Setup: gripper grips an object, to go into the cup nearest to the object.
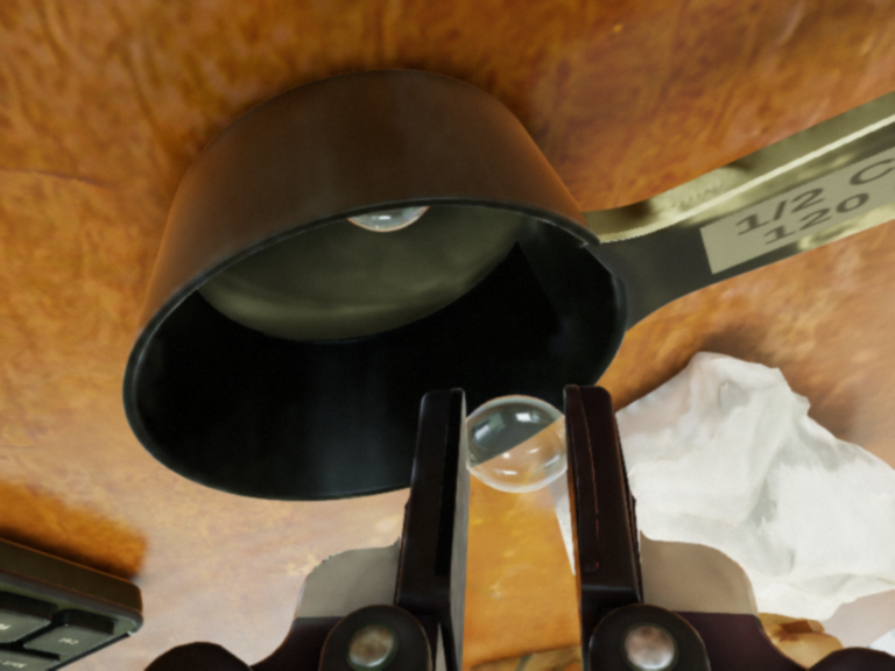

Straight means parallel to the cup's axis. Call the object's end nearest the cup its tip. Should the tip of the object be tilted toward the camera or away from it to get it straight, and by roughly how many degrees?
Toward the camera, 16°

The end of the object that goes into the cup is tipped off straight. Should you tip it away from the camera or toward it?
toward

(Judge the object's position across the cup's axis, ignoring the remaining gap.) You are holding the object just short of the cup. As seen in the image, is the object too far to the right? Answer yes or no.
Yes

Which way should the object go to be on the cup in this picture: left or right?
left

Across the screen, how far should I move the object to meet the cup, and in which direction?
19.8 mm to the left

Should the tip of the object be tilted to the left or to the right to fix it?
The tip should be tilted to the left.

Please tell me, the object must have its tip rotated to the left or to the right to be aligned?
To the left.
